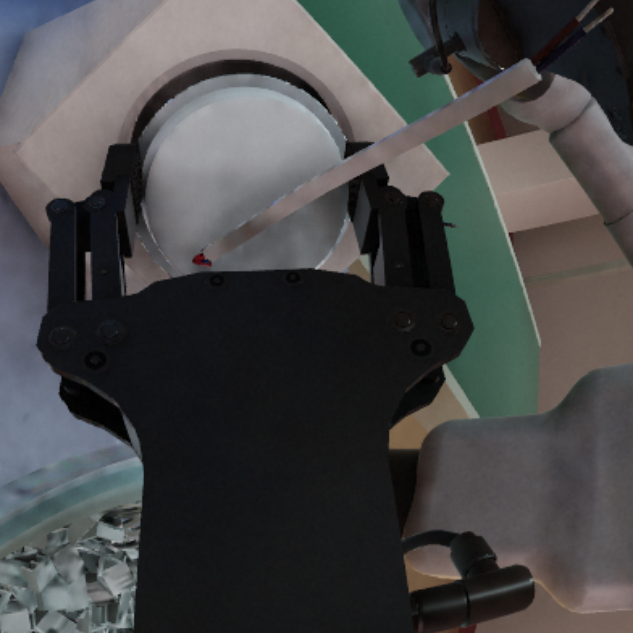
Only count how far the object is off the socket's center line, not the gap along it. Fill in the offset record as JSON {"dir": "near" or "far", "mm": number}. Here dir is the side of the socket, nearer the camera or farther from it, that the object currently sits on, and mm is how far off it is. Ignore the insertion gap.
{"dir": "far", "mm": 3.2}
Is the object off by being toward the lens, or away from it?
Away from the lens, 3.2 mm.
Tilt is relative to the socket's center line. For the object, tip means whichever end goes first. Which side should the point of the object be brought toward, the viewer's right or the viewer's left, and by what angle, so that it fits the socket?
The viewer's right, 3°
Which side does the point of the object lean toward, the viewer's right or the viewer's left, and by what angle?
The viewer's left, 3°
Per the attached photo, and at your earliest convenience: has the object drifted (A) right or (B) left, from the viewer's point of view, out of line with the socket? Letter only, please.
A
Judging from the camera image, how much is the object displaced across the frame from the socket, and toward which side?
1.5 mm toward the right
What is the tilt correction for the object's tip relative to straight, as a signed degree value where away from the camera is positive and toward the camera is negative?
-10°
